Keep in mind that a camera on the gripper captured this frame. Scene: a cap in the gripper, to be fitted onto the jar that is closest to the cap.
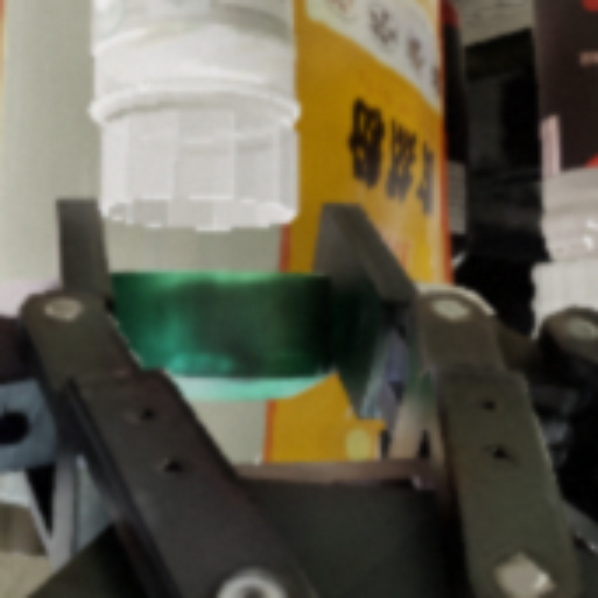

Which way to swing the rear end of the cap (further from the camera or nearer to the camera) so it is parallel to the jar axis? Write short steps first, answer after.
If it were straight, the cap would be seen about 84° from end-on
It's seen about 88° from end-on
Its rear end leans 88 - 84 = 4° further from the camera, so its leading end points nearer to the camera
So: Nearer
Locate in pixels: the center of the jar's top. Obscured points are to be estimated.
(196, 215)
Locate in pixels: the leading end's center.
(211, 275)
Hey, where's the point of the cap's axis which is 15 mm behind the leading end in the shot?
(209, 365)
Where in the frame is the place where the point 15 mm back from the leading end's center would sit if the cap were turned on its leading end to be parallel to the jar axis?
(208, 365)
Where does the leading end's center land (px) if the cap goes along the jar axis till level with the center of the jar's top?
(212, 205)
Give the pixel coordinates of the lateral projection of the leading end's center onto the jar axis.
(195, 281)
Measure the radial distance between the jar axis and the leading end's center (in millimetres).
10.2 mm
